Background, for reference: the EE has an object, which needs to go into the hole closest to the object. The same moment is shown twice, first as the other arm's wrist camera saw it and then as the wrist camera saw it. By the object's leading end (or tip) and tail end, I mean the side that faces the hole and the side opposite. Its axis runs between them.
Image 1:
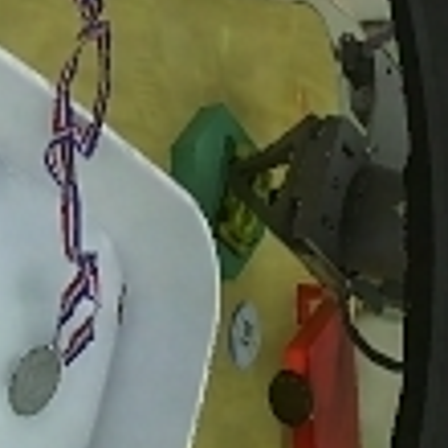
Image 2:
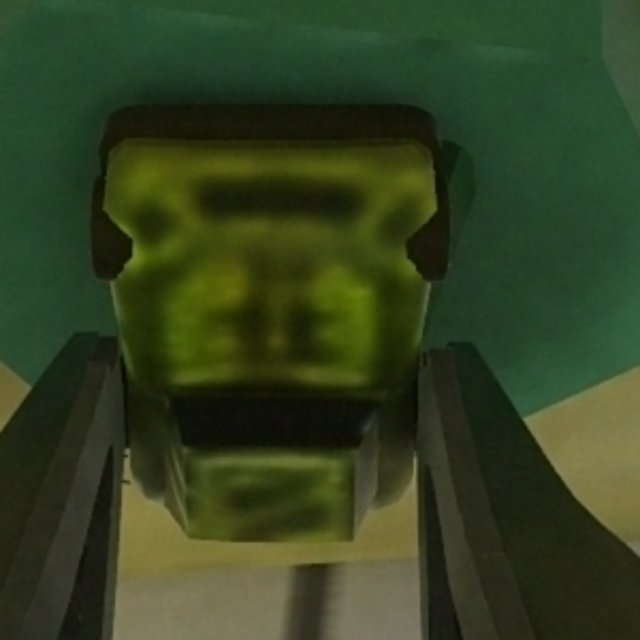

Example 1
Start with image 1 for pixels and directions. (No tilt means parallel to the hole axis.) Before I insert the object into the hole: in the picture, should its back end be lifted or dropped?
Lifted
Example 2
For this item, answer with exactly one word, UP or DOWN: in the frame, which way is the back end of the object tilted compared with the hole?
DOWN
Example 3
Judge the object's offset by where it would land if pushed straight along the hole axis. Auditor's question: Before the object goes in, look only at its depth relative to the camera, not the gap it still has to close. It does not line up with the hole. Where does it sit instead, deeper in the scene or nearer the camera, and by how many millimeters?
Nearer the camera, 3 mm
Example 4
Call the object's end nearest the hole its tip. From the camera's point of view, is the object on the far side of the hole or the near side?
The near side
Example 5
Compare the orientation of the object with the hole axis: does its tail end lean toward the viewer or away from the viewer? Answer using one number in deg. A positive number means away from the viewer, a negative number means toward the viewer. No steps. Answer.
-7
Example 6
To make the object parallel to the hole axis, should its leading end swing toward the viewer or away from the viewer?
Toward
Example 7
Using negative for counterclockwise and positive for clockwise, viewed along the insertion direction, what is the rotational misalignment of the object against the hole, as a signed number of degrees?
-6°
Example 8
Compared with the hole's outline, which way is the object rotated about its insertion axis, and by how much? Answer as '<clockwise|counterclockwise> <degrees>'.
counterclockwise 6
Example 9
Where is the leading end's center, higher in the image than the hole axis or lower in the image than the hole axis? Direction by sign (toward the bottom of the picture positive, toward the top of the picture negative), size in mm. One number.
6
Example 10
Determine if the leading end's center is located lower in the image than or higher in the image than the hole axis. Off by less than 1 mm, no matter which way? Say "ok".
Lower
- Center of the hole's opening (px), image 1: (232, 191)
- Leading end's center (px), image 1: (236, 200)
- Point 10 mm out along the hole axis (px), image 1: (244, 189)
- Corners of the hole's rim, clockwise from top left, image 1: (226, 129), (252, 163), (235, 253), (209, 221)
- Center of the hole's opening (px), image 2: (275, 277)
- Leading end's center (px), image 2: (271, 283)
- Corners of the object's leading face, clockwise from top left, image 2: (87, 95), (453, 94), (415, 430), (131, 427)
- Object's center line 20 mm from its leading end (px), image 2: (269, 440)
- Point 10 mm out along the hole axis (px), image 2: (268, 356)
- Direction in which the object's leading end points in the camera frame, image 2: [0.05, -0.77, 0.64]
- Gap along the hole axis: 4 mm
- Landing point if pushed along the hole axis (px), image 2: (274, 248)
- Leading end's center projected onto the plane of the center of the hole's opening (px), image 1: (230, 201)
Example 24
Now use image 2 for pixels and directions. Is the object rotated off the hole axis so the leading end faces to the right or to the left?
Left
